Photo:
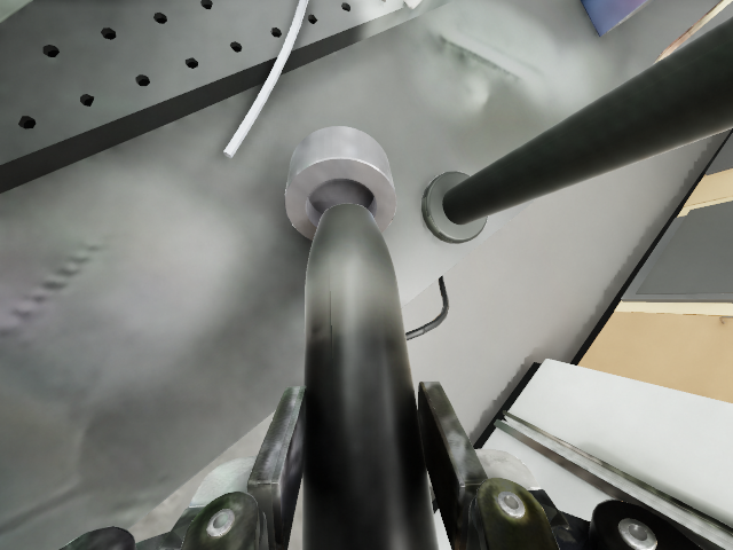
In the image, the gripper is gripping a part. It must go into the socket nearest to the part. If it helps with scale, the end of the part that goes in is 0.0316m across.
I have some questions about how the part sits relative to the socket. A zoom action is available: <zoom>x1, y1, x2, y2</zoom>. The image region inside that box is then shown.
<zoom>100, 60, 540, 500</zoom>
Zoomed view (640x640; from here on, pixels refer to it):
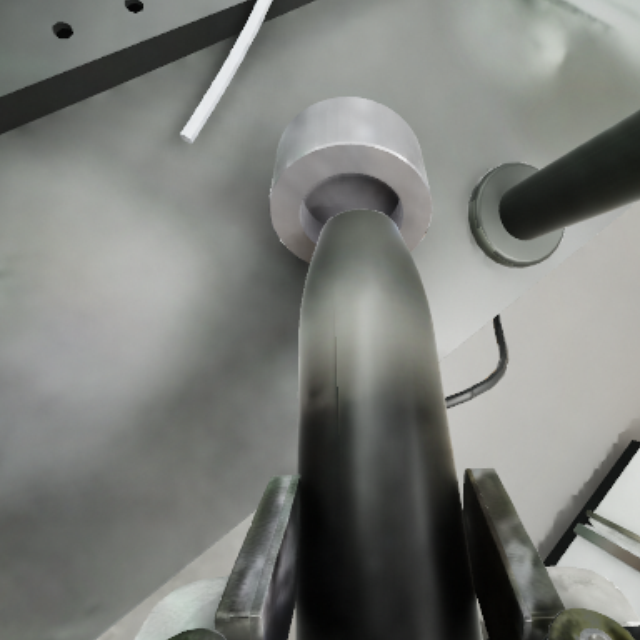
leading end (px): [359, 231]
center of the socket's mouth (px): [352, 218]
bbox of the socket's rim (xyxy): [299, 173, 403, 255]
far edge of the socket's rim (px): [354, 255]
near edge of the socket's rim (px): [350, 172]
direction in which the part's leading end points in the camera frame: [-0.09, -0.89, 0.44]
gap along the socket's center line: 2.7 mm
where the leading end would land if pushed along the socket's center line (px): [359, 226]
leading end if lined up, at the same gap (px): [352, 223]

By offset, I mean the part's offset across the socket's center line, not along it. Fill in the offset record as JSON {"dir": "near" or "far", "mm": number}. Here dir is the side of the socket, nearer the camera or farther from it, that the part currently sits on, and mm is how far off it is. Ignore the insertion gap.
{"dir": "far", "mm": 3.3}

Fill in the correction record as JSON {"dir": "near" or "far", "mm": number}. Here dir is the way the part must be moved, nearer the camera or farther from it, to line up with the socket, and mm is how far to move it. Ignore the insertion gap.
{"dir": "near", "mm": 3.3}

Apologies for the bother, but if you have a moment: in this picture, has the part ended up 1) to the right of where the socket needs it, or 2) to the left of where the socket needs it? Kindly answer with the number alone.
1

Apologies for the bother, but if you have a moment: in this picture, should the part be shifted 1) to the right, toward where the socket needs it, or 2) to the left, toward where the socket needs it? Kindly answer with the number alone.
2

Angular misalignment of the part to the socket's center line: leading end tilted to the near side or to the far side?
near side

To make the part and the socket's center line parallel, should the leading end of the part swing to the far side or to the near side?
far side

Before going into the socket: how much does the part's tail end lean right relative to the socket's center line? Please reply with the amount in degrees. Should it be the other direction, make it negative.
1

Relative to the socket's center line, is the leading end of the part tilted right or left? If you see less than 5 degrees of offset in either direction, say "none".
none
